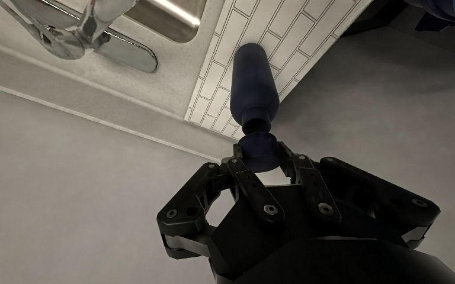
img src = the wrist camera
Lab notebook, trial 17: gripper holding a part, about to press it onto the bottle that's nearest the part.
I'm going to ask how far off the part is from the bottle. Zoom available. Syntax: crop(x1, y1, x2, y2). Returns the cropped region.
crop(200, 90, 300, 190)
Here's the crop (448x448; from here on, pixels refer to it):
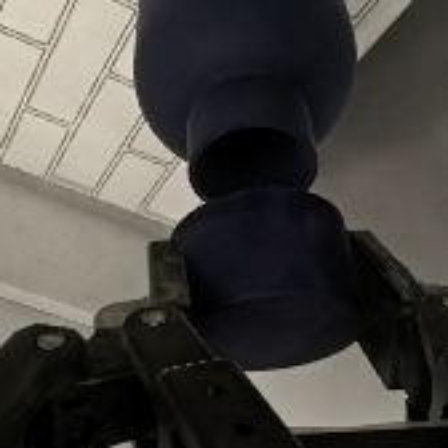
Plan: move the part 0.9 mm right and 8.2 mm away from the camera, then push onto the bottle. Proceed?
No. Tilt the part's rear end 3° left and 10° toward the camera, pivoting on its leading end. Then make that move, and slide it straight on.
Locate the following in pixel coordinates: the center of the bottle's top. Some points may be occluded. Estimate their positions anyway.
[252, 171]
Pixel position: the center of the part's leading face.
[254, 236]
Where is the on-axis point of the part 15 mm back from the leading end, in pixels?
[263, 290]
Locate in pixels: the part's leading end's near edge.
[250, 186]
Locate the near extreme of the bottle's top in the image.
[247, 121]
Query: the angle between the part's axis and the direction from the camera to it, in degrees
59°
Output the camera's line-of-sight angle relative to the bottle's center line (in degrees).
44°
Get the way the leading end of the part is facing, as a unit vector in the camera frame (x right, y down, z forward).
[-0.04, -0.84, 0.54]
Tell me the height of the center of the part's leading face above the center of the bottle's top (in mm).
31.7 mm
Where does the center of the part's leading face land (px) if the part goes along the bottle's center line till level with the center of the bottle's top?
[246, 150]
